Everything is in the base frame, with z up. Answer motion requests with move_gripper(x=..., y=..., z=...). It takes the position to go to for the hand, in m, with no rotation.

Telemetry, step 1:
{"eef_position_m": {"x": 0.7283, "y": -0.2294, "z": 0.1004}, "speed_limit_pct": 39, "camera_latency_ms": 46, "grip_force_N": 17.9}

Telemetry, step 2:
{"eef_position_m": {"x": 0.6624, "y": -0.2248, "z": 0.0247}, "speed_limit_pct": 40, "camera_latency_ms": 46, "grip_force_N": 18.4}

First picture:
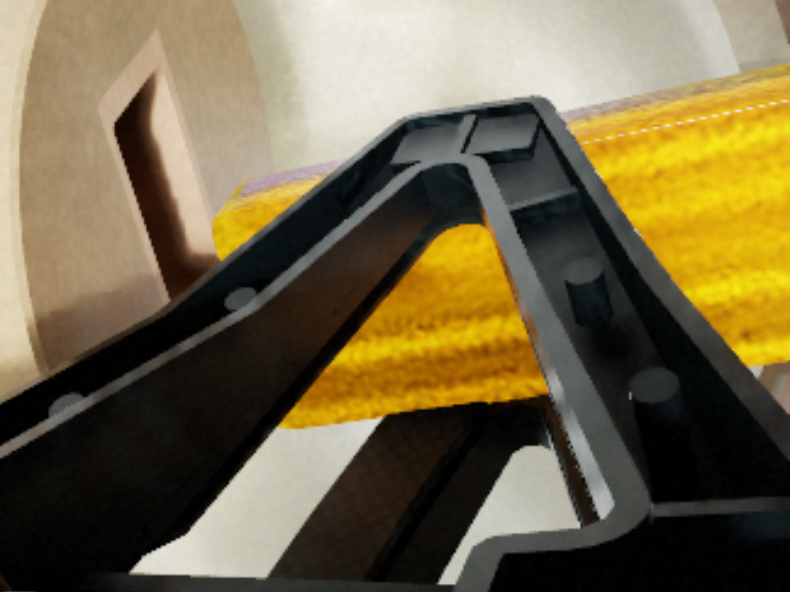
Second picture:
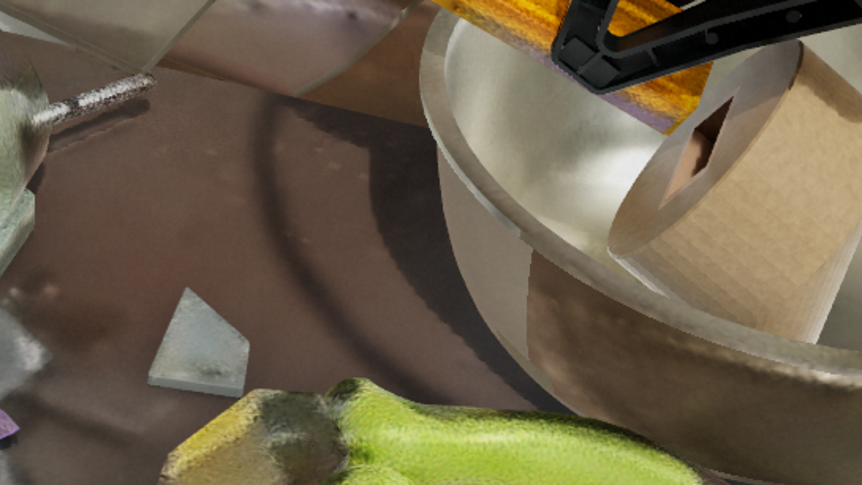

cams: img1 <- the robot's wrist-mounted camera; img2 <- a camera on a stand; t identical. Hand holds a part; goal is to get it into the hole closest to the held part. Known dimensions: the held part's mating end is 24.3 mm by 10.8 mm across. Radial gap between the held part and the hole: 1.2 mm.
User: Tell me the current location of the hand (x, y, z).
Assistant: {"x": 0.6624, "y": -0.2248, "z": 0.0247}
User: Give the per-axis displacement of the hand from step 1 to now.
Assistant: {"x": -0.0659, "y": 0.0046, "z": -0.0757}
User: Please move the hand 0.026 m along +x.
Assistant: move_gripper(x=0.6884, y=-0.2248, z=0.0247)
